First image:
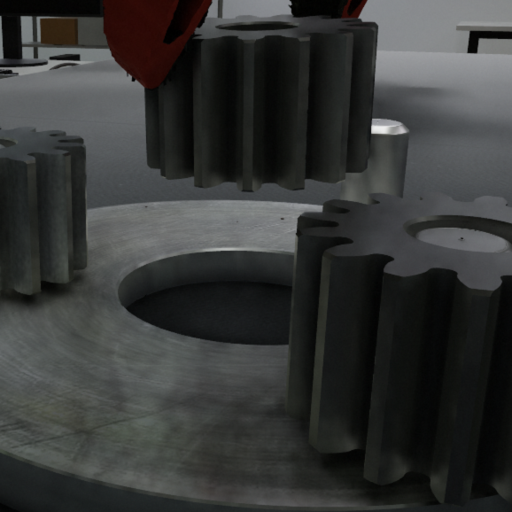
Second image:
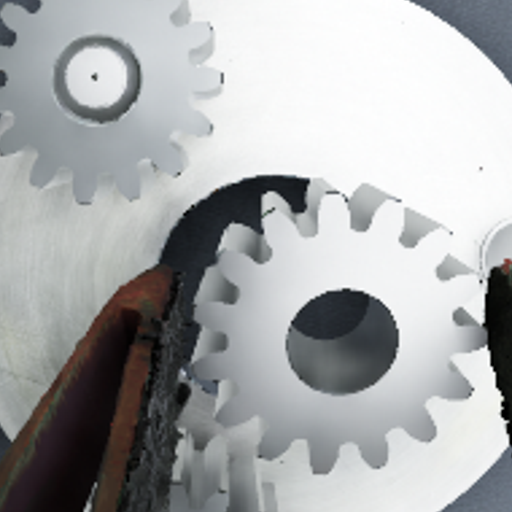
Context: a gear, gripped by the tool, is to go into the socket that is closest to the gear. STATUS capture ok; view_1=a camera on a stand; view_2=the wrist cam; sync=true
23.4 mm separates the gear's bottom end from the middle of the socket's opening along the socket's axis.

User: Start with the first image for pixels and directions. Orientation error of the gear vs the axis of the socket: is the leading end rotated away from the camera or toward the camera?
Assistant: away

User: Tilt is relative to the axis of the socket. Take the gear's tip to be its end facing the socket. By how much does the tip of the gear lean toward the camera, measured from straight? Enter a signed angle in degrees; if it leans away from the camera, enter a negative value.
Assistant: -3.5°

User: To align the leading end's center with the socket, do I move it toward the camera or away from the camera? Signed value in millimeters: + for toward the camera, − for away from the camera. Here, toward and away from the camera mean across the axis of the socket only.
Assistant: 8.6

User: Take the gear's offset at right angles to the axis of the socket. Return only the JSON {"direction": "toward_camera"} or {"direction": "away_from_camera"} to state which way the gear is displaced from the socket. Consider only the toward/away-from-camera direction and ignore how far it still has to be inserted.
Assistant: {"direction": "away_from_camera"}

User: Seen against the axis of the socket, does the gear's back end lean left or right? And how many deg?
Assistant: left, 1.7°
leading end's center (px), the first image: (256, 160)
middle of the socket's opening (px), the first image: (248, 288)
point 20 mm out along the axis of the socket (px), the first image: (253, 187)
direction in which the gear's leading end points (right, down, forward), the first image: [0.04, 0.93, 0.36]
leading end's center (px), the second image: (326, 298)
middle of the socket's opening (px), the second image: (275, 296)
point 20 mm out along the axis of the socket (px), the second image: (284, 322)
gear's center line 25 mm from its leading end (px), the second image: (342, 342)
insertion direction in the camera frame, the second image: [-0.04, 0.05, 1.00]
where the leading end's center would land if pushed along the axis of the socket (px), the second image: (308, 272)
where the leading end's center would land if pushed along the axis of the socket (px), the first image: (251, 273)
